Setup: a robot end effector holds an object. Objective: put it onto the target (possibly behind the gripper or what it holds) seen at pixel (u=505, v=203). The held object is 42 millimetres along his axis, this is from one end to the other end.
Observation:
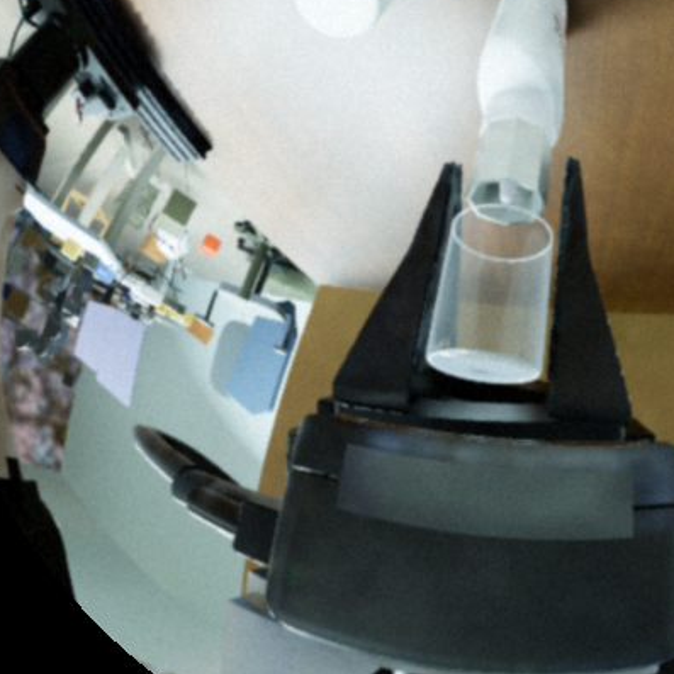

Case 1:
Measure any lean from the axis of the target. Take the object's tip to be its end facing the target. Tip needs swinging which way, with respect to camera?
Toward the camera.
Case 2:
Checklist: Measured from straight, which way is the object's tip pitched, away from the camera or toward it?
The tip is pitched 3° away from the camera.
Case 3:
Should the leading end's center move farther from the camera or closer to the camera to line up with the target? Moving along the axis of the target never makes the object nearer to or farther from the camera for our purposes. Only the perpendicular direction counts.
Closer
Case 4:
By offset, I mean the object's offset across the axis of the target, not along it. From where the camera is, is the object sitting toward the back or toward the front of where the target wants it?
back
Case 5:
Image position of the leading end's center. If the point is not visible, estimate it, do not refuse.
x=502, y=234
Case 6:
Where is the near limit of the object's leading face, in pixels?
x=507, y=204
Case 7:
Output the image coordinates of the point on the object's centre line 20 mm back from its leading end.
x=493, y=294
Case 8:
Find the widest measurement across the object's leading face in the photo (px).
103
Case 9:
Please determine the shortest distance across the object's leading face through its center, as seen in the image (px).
56
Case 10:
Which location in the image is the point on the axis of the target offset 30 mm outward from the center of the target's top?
x=491, y=292
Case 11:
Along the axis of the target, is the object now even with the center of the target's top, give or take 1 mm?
No
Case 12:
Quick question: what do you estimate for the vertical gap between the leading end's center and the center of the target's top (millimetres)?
10.0
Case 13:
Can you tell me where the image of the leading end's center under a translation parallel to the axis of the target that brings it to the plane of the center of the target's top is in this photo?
x=506, y=207
